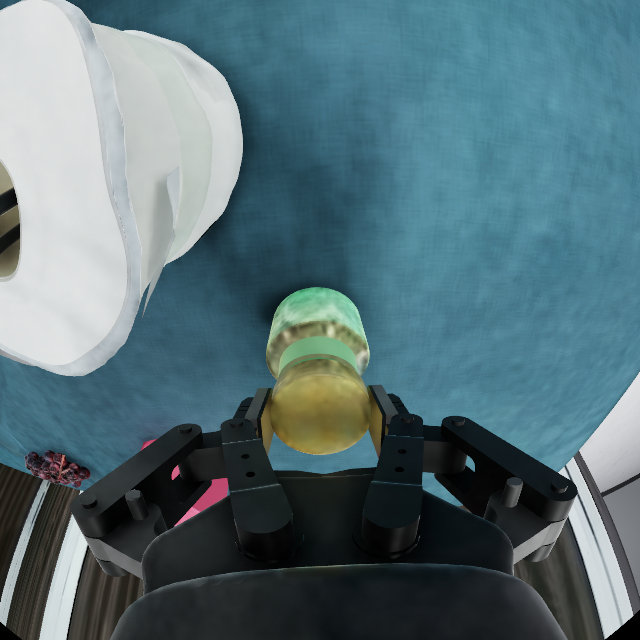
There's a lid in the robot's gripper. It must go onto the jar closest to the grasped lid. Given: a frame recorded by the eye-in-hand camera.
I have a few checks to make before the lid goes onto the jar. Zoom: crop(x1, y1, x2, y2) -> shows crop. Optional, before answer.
crop(230, 300, 400, 470)
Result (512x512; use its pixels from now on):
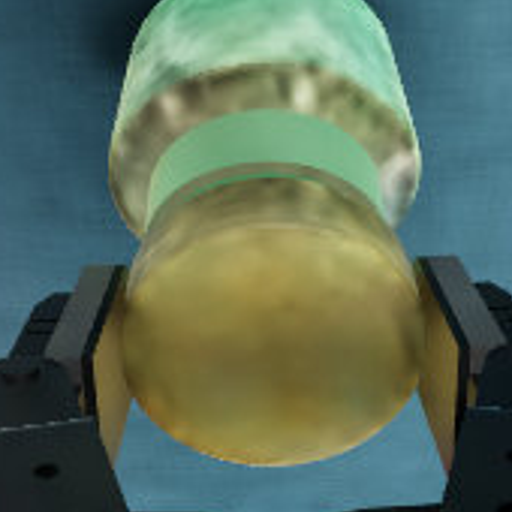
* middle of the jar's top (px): (266, 251)
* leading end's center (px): (271, 303)
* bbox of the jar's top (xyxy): [144, 161, 389, 327]
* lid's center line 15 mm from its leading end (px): (273, 360)
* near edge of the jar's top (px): (263, 160)
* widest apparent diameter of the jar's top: 245 px
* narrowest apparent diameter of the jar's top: 166 px
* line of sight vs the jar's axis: 47 degrees
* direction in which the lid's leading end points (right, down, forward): [-0.02, -0.36, 0.93]
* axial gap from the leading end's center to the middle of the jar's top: 12.1 mm
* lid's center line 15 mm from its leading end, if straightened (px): (273, 377)
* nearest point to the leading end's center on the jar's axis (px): (267, 305)
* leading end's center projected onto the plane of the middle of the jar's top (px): (269, 249)
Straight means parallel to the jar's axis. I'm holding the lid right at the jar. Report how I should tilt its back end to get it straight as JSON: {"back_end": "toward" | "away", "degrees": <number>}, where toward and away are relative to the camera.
{"back_end": "away", "degrees": 15}
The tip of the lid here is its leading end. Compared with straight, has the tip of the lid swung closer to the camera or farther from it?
farther
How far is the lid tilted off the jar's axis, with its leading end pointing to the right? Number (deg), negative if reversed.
0
